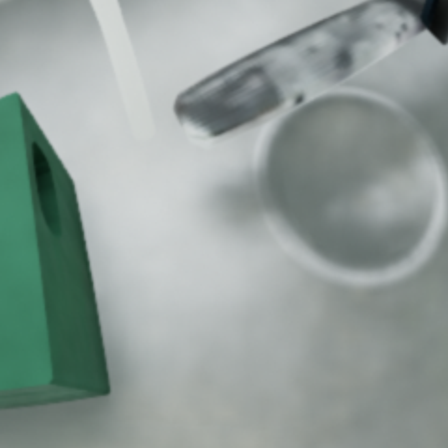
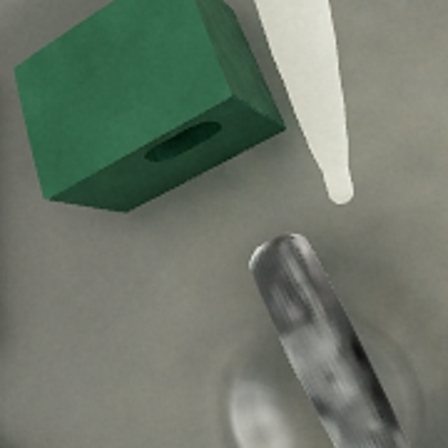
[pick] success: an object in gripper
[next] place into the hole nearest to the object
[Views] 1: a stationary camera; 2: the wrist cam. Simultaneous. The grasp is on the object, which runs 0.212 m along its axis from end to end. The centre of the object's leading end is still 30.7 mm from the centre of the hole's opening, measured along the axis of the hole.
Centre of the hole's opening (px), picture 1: (46, 188)
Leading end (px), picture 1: (181, 125)
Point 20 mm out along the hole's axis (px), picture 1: (142, 156)
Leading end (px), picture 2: (272, 241)
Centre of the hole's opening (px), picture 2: (183, 142)
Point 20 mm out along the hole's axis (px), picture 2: (210, 216)
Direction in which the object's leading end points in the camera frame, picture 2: [-0.42, -0.77, 0.48]
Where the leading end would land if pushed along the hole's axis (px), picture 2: (227, 130)
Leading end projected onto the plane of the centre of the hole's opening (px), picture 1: (52, 169)

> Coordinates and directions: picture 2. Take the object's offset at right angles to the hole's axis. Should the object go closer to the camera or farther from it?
Closer

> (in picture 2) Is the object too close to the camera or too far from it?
Too far

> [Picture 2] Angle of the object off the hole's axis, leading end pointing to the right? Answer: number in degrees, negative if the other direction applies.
-2

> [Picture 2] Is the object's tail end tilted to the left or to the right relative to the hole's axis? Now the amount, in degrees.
2° right

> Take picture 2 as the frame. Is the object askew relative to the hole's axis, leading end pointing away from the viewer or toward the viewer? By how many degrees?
7° away

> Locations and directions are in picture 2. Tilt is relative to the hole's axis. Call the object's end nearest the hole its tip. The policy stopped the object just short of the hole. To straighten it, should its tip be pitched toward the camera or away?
Its tip should be pitched toward the camera.

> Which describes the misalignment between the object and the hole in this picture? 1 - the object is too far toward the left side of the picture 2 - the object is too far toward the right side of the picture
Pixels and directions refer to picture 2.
2

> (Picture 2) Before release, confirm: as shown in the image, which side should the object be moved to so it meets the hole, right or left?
Left
